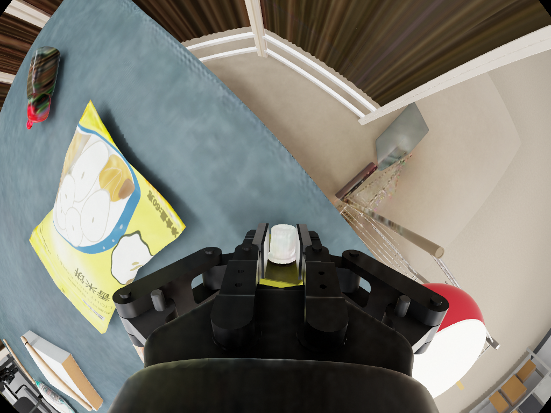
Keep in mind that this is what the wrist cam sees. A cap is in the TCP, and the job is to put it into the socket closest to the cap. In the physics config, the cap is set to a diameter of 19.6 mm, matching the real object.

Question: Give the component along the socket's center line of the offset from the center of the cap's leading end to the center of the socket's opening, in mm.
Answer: 3.9 mm
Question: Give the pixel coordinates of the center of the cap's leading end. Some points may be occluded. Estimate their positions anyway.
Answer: x=281, y=258
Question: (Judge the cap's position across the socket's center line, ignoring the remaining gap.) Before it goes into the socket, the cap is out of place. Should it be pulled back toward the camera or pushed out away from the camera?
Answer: Pushed out
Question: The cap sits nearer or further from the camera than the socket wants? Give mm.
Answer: Nearer, 7.6 mm.
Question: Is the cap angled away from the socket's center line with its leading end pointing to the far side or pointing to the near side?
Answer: near side
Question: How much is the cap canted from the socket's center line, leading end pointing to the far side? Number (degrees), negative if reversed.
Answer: -14
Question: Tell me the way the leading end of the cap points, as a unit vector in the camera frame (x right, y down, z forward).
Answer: [-0.02, 0.98, 0.19]
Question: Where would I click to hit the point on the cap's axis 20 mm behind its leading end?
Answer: x=282, y=230
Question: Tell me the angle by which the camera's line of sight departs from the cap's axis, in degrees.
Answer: 66°
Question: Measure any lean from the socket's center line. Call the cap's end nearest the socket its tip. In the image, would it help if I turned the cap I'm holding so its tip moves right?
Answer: No
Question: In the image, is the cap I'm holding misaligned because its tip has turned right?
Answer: Yes
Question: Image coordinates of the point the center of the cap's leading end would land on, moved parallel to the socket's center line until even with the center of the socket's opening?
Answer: x=281, y=262
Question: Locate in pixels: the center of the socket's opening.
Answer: x=281, y=256
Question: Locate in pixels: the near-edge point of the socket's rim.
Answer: x=279, y=265
